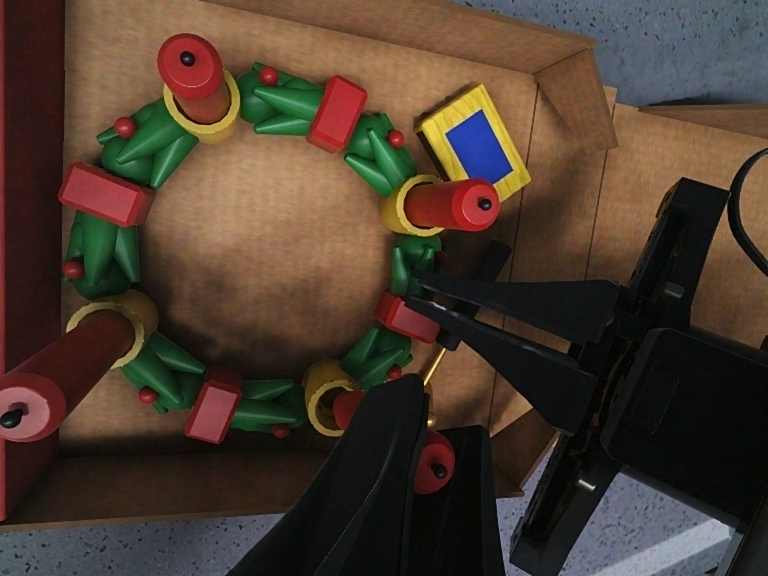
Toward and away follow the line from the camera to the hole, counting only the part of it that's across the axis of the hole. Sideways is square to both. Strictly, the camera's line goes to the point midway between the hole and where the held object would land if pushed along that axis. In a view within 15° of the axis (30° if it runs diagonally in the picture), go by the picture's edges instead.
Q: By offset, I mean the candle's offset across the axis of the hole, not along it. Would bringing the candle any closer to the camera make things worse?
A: Yes
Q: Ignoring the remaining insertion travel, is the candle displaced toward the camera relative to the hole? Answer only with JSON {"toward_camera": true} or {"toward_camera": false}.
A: {"toward_camera": true}
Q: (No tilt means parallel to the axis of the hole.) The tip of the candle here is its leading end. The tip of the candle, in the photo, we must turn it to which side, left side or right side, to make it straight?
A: right
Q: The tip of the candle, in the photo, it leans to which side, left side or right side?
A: left
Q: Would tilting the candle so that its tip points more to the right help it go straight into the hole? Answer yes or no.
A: yes
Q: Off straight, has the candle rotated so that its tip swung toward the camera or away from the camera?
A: Away from the camera
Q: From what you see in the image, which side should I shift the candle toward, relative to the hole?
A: The left
